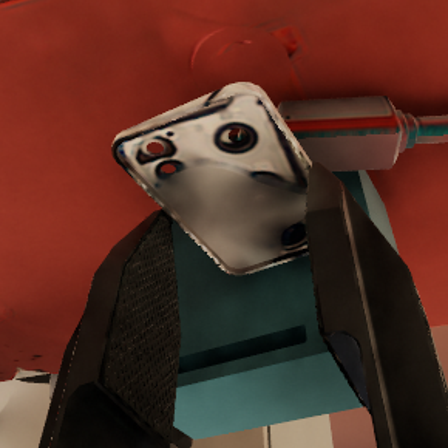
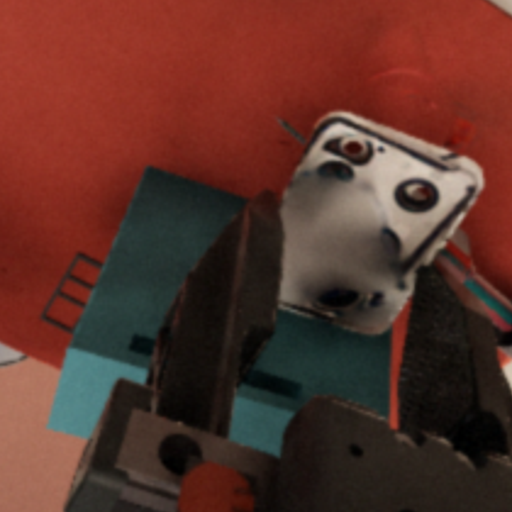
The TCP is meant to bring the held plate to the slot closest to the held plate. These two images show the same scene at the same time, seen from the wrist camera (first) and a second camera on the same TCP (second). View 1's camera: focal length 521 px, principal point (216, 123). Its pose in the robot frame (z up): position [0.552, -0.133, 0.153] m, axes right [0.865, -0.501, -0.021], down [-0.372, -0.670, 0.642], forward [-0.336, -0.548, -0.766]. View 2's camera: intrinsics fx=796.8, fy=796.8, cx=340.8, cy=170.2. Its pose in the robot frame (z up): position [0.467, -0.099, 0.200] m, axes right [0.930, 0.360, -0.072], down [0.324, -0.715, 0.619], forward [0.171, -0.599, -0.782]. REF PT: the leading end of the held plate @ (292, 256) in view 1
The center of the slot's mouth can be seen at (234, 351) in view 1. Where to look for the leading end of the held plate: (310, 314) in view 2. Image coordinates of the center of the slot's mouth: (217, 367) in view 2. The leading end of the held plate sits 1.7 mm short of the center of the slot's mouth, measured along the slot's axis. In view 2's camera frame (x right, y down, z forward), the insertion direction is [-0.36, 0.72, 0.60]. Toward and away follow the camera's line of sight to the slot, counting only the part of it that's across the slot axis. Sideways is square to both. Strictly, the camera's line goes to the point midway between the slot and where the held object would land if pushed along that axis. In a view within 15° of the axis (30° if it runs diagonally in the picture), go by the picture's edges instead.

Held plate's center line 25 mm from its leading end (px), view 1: (253, 207)
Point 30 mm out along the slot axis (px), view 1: (174, 297)
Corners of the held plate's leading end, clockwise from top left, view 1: (237, 269), (350, 233), (352, 241), (237, 278)
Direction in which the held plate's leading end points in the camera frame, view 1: [0.49, 0.66, 0.57]
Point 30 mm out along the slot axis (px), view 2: (255, 286)
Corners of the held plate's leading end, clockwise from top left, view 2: (245, 290), (374, 329), (374, 338), (243, 298)
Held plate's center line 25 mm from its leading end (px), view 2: (346, 253)
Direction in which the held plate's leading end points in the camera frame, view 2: [-0.37, 0.70, 0.62]
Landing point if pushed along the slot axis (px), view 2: (308, 318)
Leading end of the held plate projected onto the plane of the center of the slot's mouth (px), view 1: (294, 259)

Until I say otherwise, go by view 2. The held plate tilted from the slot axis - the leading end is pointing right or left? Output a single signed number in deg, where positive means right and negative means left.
-1

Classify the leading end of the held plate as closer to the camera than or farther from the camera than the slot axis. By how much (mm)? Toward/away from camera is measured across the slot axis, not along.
27 mm farther

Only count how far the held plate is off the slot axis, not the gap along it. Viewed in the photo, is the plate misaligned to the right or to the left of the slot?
Right

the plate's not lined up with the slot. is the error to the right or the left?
to the right

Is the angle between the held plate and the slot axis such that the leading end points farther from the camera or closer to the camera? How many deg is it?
1° farther

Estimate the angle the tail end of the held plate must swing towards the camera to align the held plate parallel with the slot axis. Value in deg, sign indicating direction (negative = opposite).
-1
